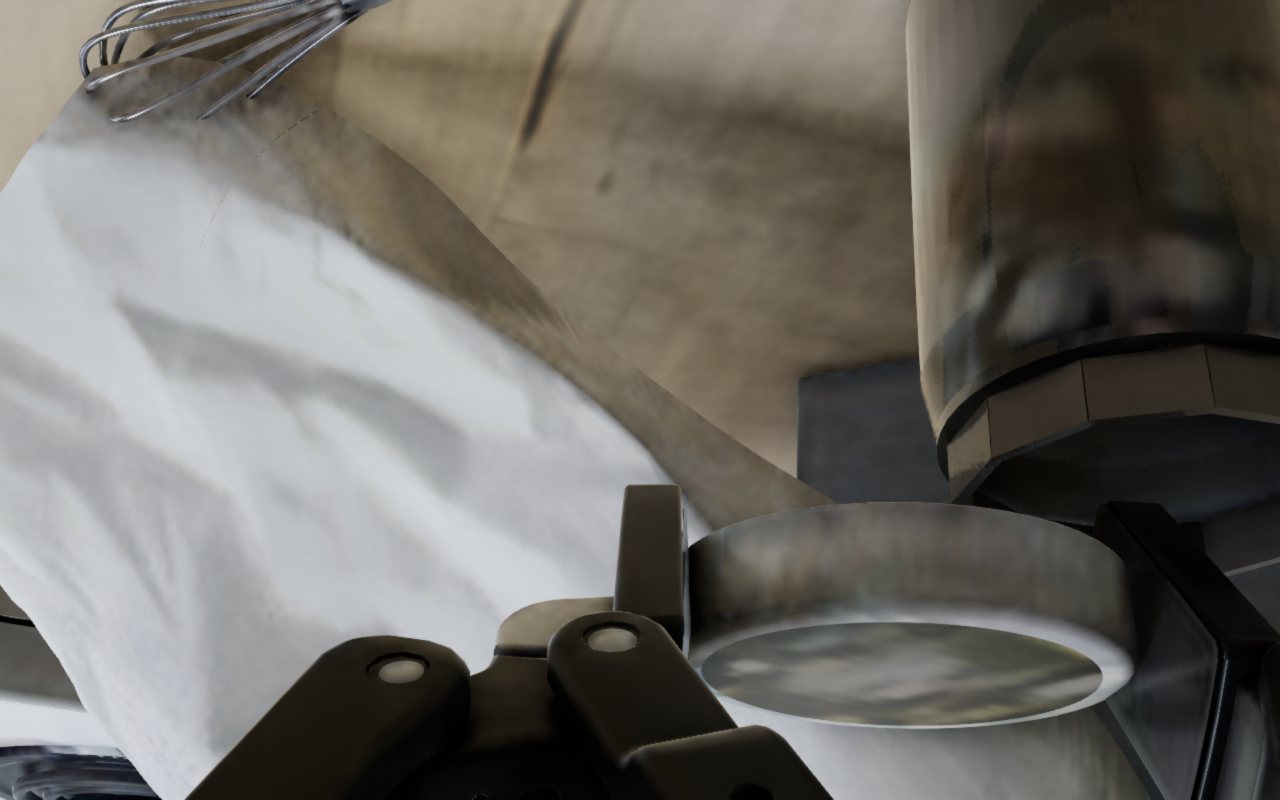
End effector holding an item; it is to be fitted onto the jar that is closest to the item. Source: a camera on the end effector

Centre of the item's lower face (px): x=892, y=583
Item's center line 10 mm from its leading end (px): x=894, y=663
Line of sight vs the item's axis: 71°
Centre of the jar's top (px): x=1157, y=509
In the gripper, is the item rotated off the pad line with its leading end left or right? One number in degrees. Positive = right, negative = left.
1
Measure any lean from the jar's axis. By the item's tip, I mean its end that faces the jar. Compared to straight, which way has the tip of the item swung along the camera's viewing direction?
Toward the camera
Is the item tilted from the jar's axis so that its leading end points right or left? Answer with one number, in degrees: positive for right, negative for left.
1
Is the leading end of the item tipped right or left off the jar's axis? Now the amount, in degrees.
Right, 1°
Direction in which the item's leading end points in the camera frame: [0.06, -0.89, 0.45]
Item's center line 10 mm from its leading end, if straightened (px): x=894, y=662
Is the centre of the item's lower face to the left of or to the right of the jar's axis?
Left
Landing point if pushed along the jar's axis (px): x=890, y=513
